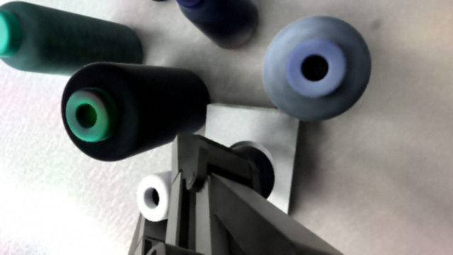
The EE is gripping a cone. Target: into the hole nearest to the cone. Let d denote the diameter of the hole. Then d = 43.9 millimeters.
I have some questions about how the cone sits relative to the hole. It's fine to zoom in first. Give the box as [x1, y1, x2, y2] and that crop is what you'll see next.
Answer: [80, 5, 330, 255]
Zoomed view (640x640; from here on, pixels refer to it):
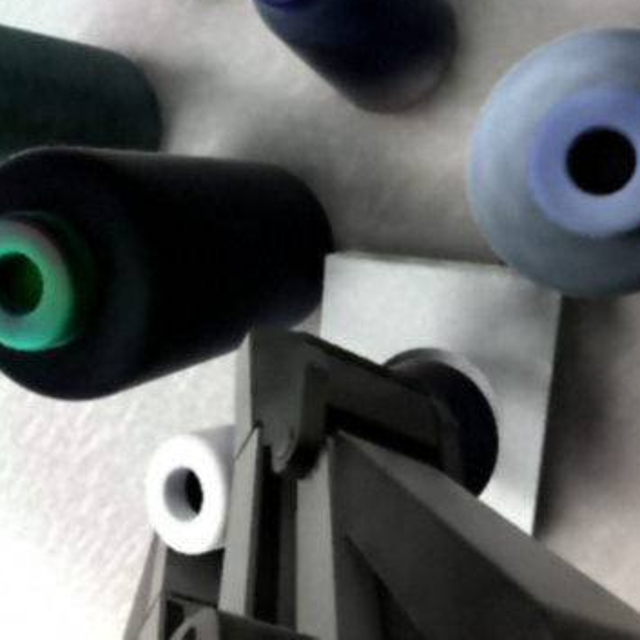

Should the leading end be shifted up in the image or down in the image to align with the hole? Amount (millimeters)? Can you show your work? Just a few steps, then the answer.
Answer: Leading end at [428, 436], hole at [429, 415]
Gap along the axis ≈ 24.2 mm
Pushed straight in, it lands at [444, 411]
Its miss has a component of 5.7 px up in the image
Scale that way ≈ 3.07 px/mm
Offset = 5.7 / 3.07 = 1.9 mm
So: down, 1.9 mm

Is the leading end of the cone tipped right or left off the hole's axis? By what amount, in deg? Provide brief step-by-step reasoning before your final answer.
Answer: Leading end at [428, 436]
50 mm back along its center line: [325, 460]
If it were straight, that would be at [381, 513]
The difference has a component of 60.3 px left
At about 4.51 px/mm, that's 60.3 / 4.51 = 13.4 mm
Its rear end leans asin(13.4 / 50) = 16° that way, so its leading end points right
So: right, 16°

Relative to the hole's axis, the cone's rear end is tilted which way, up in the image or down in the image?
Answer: up

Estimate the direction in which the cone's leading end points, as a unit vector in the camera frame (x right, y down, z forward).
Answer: [0.52, 0.05, 0.86]

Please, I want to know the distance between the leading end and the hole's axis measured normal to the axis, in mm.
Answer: 5.0 mm
